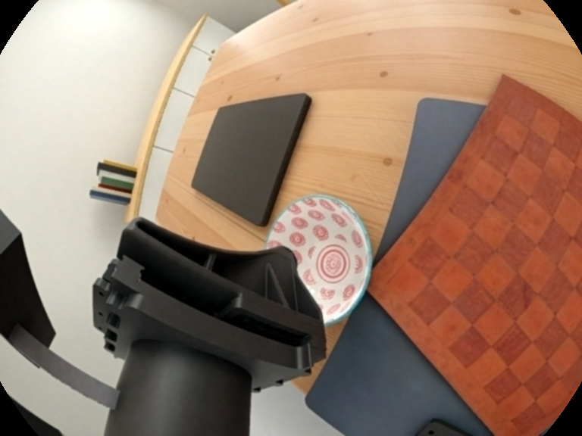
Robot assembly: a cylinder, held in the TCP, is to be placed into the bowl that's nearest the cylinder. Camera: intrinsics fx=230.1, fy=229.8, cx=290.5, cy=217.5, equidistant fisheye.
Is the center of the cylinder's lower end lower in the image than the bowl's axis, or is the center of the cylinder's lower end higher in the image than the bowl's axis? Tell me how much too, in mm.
1.7 mm lower
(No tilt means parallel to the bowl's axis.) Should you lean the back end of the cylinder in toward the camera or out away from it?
away
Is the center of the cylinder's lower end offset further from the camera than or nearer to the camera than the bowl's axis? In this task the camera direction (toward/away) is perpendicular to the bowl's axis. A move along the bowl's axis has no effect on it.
Further
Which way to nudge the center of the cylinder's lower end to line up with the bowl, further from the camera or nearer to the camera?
Nearer
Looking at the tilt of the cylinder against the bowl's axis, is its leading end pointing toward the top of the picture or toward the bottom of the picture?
Up
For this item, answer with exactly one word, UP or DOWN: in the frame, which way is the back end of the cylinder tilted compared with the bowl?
DOWN
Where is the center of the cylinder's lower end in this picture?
(282, 262)
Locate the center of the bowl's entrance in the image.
(308, 260)
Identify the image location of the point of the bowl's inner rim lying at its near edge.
(368, 261)
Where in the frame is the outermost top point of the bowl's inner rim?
(309, 198)
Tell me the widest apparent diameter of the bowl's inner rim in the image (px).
126
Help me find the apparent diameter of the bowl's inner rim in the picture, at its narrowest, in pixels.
102
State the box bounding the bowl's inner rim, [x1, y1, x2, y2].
[265, 198, 367, 323]
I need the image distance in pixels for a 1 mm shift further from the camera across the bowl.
0.9
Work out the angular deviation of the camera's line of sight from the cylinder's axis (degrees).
35
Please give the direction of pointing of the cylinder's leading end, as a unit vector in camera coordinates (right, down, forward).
[0.48, -0.09, 0.87]
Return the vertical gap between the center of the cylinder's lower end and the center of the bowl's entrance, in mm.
23.9
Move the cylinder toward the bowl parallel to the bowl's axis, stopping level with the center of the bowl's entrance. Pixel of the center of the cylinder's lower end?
(301, 262)
